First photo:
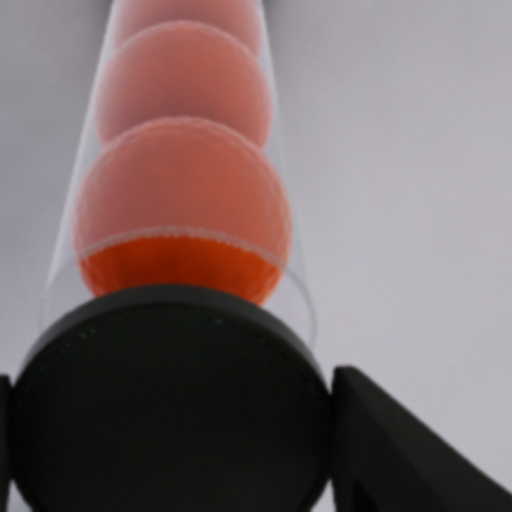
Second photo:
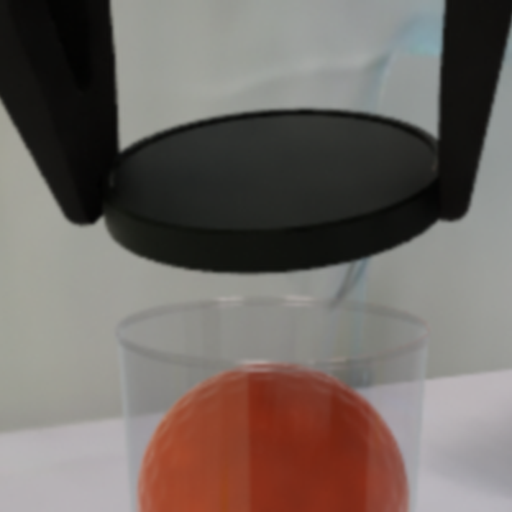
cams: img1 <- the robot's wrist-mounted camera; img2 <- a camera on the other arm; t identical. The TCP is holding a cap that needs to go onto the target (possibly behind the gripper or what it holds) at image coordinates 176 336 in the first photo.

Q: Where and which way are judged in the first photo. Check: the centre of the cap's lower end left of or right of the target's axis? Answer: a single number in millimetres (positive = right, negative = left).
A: -0.5

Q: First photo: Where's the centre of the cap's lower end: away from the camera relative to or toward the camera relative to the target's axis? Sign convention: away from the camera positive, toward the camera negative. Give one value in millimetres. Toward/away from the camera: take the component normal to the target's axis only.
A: -0.4

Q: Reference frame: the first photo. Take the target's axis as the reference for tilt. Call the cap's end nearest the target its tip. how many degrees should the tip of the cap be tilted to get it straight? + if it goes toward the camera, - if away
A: +15°

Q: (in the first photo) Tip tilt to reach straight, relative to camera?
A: 15° toward the camera.
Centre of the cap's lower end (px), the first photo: (170, 423)
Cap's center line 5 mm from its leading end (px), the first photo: (169, 448)
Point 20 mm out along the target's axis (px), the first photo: (172, 445)
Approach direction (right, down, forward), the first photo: [0.04, -0.57, 0.82]
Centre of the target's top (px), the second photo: (273, 324)
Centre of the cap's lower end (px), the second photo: (275, 201)
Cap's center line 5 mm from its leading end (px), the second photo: (272, 162)
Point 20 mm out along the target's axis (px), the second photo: (272, 174)
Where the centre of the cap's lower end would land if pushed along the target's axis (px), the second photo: (275, 324)
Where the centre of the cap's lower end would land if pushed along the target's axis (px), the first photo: (173, 334)
